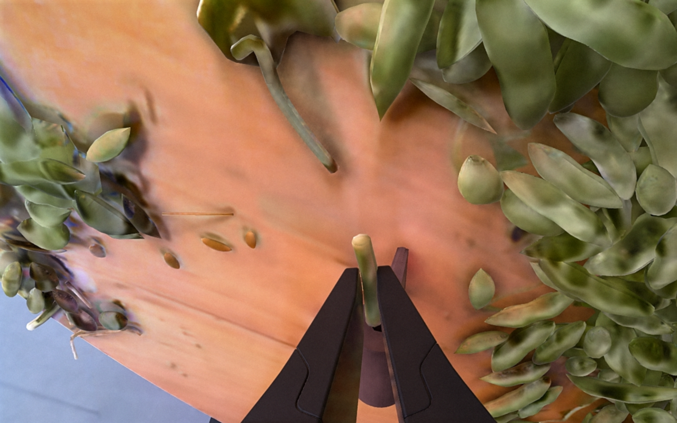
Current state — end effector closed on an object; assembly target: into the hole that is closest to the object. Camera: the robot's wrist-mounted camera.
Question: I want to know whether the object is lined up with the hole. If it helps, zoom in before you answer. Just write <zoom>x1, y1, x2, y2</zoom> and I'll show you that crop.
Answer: <zoom>290, 240, 420, 370</zoom>
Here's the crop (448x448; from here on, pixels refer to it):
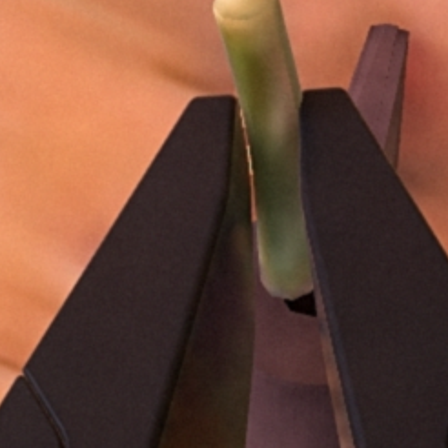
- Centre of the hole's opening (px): (313, 291)
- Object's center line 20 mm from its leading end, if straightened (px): (292, 124)
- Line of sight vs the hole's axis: 39.7°
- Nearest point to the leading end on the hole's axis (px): (315, 246)
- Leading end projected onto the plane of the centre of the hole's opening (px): (288, 323)
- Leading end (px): (289, 278)
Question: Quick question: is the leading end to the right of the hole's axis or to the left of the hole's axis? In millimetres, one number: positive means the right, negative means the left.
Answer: -2.4
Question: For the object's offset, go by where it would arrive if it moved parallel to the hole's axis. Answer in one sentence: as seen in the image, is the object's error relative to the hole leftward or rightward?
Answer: Its error is leftward.
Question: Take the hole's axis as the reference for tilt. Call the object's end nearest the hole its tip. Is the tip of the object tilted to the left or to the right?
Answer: The tip is tilted to the right.
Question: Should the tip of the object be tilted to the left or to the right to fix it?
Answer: The tip should be tilted to the left.
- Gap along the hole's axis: 6.6 mm
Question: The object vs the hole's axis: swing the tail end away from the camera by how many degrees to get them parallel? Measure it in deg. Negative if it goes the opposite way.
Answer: 1.0
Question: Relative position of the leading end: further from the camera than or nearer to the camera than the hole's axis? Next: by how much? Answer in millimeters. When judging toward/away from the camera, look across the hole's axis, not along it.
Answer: 4.1 mm nearer
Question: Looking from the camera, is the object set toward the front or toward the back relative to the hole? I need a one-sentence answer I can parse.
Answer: It is set toward the front.
